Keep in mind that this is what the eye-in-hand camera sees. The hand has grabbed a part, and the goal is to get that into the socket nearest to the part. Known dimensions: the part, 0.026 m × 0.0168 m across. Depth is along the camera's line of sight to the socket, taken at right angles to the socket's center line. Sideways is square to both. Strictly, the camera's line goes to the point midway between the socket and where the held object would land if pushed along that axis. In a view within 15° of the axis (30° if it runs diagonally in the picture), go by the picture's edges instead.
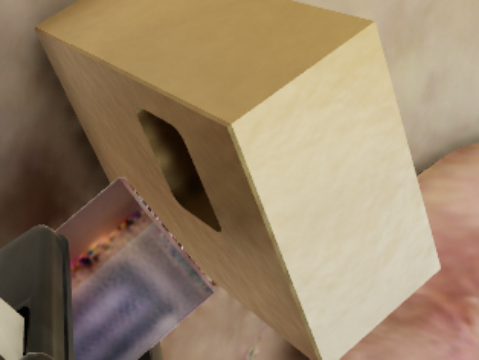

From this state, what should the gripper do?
Tilt the part's tail end 4 degrees up in the image and 15 degrees towards the camera, pivoting on its leading end. Twist it 3 degrees clockwise, as seen from its tail end. Shift the part 8.9 mm up in the image and 0.9 mm away from the camera. Then push it straight in.

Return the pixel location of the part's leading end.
(169, 232)

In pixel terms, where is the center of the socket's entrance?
(177, 169)

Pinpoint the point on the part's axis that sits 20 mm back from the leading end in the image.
(89, 300)

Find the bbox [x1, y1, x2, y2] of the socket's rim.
[130, 101, 225, 237]

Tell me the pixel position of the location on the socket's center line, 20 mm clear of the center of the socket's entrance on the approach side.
(96, 227)

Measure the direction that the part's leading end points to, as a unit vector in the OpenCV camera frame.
[0.77, -0.64, 0.08]

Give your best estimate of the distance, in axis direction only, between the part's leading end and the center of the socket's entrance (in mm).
9.1 mm

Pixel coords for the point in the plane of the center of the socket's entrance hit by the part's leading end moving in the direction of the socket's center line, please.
(205, 205)
